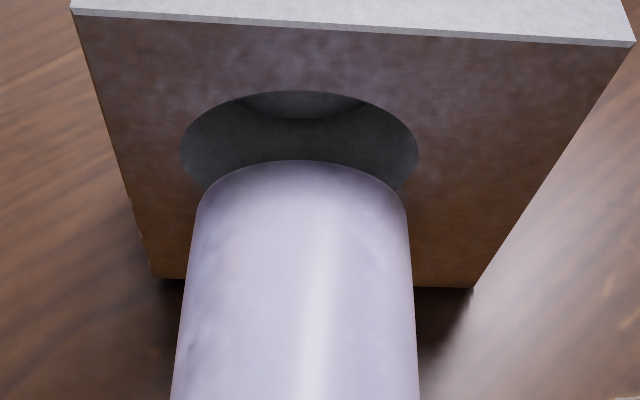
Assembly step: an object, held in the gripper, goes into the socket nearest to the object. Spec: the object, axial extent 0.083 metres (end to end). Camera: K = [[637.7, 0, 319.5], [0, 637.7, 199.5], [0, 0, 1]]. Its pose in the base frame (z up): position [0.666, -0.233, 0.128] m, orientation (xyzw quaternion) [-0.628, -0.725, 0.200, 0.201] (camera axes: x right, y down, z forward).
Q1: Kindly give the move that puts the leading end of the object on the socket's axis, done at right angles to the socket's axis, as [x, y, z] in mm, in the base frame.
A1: [0.1, -0.6, 10.7]

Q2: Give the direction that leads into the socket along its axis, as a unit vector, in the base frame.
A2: [-0.99, -0.14, 0.00]

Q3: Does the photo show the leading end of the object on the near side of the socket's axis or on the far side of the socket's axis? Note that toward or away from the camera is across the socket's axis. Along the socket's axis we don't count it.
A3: far side

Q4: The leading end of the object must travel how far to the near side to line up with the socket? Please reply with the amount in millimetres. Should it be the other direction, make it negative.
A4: 11

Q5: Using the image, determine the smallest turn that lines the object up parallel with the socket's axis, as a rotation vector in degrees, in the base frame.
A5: [0, 3, 1]

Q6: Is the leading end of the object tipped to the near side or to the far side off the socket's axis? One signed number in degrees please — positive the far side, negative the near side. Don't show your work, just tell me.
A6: 3

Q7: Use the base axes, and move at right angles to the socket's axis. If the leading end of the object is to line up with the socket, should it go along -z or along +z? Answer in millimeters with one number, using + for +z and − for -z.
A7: 11

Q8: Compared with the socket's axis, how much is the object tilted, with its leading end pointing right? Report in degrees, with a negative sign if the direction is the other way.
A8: 1

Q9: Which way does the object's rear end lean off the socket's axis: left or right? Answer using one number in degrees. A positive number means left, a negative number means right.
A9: 1
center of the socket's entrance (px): (299, 160)
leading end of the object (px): (302, 212)
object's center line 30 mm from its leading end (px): (296, 385)
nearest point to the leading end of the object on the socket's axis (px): (299, 176)
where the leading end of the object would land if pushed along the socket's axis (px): (302, 197)
